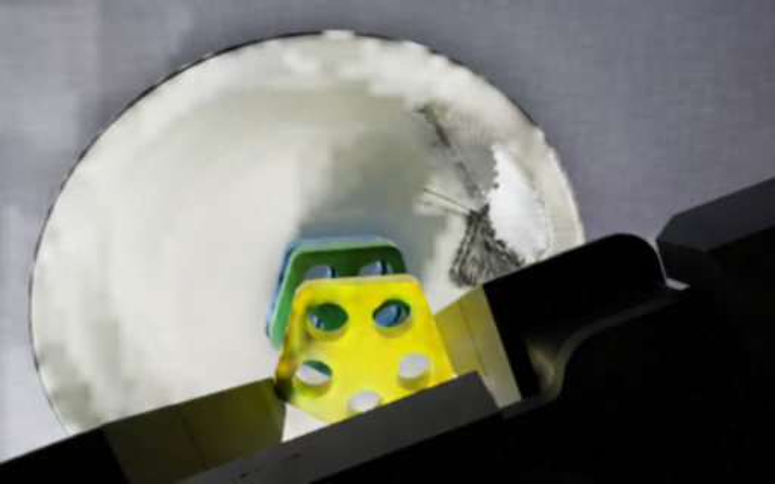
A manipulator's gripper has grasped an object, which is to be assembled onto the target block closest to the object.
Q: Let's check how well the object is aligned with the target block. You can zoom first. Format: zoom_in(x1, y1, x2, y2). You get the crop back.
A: zoom_in(240, 140, 560, 460)
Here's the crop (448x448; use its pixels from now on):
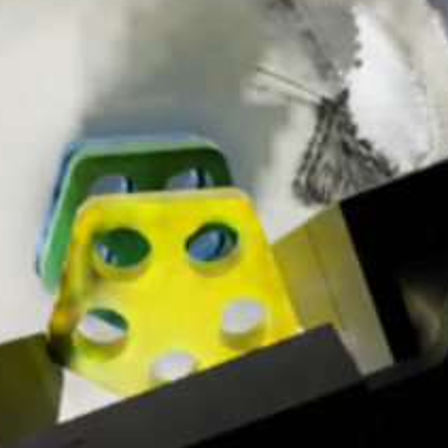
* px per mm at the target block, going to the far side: 3.7
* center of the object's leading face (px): (170, 291)
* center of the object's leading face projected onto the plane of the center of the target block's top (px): (155, 254)
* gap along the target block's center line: 18.3 mm
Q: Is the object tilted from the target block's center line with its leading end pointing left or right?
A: right
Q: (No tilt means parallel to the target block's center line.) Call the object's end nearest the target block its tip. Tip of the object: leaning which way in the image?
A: Right
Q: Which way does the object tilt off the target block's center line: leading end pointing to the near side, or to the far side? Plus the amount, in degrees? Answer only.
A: far side, 7°
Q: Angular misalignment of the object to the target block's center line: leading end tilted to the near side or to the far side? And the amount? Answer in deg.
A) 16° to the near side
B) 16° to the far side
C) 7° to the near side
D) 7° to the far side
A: D
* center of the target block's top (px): (152, 243)
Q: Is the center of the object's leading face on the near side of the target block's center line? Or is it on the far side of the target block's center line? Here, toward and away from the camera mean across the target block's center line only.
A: far side
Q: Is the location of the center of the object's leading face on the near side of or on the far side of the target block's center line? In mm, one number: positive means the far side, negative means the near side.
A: 3.3
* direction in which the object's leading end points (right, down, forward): [-0.09, -0.24, 0.97]
